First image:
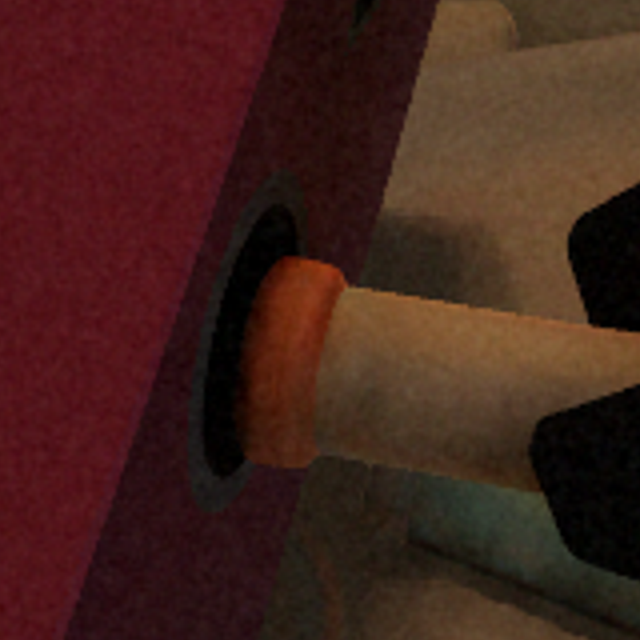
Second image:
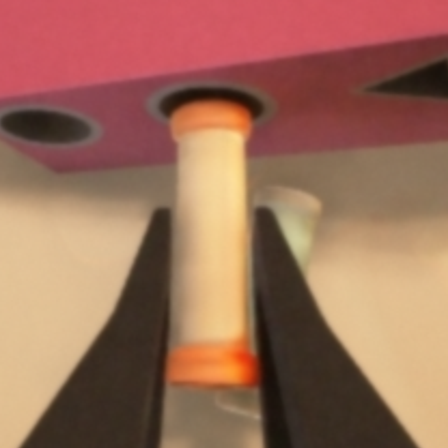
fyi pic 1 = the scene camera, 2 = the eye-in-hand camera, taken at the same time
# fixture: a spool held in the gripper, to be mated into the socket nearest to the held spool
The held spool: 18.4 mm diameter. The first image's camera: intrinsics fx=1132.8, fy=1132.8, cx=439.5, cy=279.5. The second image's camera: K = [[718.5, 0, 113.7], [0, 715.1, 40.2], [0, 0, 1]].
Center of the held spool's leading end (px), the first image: [262, 357]
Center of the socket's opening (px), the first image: [255, 340]
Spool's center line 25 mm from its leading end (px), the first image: [541, 403]
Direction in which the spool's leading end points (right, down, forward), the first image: [-0.98, -0.15, 0.13]
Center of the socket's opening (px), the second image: [210, 108]
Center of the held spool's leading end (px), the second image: [210, 114]
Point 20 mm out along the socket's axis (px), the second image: [209, 192]
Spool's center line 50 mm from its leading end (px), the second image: [212, 342]
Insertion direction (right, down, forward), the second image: [0.08, -0.88, 0.47]
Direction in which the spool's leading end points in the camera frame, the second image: [0.06, -0.86, 0.50]
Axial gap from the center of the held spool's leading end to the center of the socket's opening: 0.6 mm
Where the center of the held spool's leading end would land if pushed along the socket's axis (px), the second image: [210, 111]
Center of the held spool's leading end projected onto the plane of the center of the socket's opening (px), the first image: [256, 355]

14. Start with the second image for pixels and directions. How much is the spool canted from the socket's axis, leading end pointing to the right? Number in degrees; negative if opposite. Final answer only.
-1.5

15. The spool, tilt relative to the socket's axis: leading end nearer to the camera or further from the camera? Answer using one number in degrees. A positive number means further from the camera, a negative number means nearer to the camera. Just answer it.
2.0

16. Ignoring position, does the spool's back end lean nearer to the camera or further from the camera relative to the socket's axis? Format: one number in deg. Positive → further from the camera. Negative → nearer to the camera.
-2.0

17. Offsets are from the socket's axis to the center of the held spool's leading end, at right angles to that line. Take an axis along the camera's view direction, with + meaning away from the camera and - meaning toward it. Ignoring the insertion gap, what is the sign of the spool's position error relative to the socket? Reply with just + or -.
+

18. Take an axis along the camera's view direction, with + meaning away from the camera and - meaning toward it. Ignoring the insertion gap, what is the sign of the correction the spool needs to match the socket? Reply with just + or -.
-
